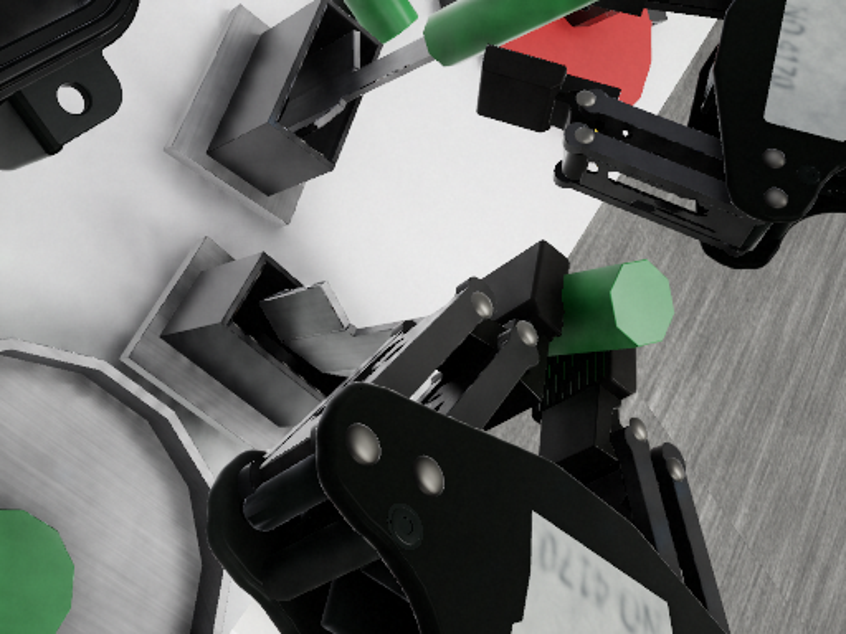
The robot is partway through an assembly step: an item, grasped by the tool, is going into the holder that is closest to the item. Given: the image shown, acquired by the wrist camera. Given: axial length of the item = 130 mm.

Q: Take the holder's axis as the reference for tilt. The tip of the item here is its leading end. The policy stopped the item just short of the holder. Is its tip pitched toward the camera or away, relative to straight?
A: Its tip is pitched away from the camera.
